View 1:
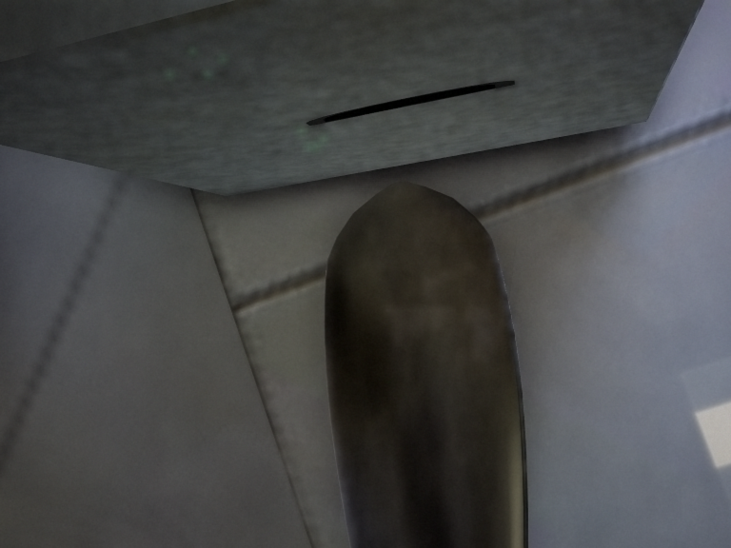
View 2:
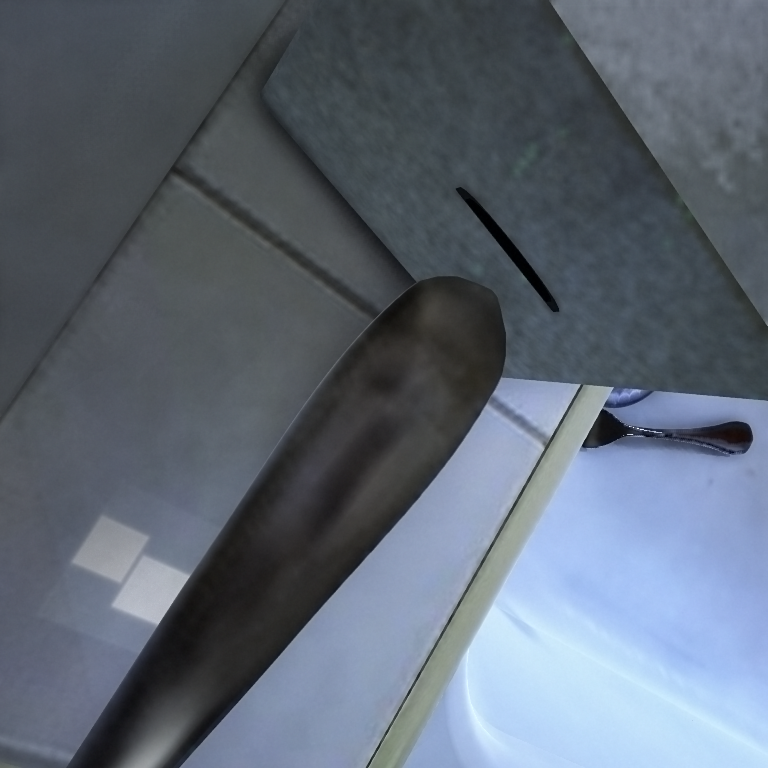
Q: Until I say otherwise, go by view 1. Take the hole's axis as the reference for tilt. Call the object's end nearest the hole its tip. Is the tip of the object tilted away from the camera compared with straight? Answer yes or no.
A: yes
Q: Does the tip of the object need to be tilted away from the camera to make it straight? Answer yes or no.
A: no
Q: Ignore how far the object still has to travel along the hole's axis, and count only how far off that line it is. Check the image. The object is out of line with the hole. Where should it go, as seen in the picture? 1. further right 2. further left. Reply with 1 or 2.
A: 1
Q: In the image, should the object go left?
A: No
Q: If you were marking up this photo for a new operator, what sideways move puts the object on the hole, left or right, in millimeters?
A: Right, 2 mm
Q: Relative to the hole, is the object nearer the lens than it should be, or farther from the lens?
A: Nearer
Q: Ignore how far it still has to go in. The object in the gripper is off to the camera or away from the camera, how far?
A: To the camera, 7 mm.
